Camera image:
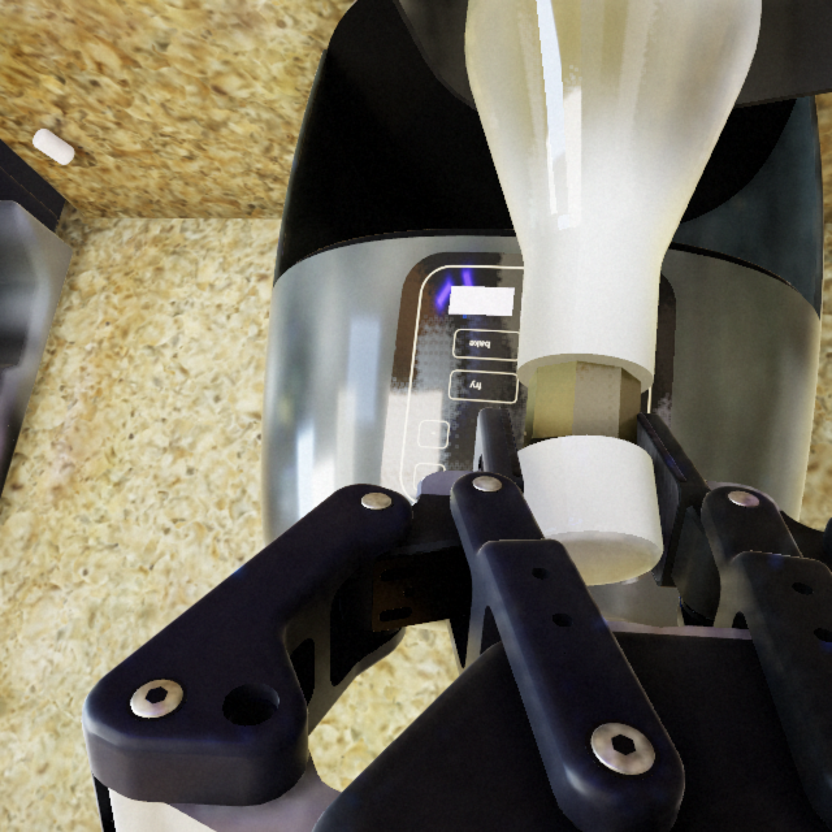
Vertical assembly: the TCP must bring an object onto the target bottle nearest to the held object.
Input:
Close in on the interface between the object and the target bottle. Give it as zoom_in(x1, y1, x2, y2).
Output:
zoom_in(460, 380, 690, 610)
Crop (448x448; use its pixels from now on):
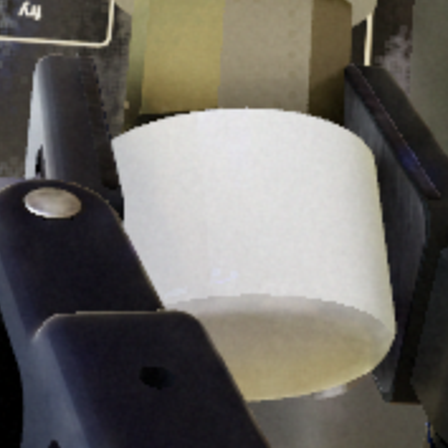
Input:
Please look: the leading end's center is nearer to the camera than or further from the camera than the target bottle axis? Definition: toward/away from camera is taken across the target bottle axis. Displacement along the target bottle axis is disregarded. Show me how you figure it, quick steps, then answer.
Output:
Leading end at (225, 179), target bottle at (232, 139)
Gap along the axis ≈ 7.1 mm
Pushed straight on, it lands at (229, 116)
Its miss has a component of 22.6 px nearer to the camera
Scale that way ≈ 2.4 px/mm
Offset = 22.6 / 2.4 = 9.4 mm
=> nearer
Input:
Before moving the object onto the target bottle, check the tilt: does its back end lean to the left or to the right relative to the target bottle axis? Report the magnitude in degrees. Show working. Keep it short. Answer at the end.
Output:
Leading end at (225, 179)
10 mm back along its center line: (233, 266)
If it were straight, that would be at (219, 272)
The difference has a component of 13.1 px to the right
At about 9.83 px/mm, that's 13.1 / 9.83 = 1.3 mm
Its back end leans asin(1.3 / 10) = 7° that way, so its leading end points to the left
=> right, 7 deg
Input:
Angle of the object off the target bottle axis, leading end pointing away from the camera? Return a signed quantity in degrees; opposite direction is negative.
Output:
13
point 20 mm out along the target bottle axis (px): (220, 313)
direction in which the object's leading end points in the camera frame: [0.04, -0.85, 0.52]
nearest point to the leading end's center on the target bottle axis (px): (228, 199)
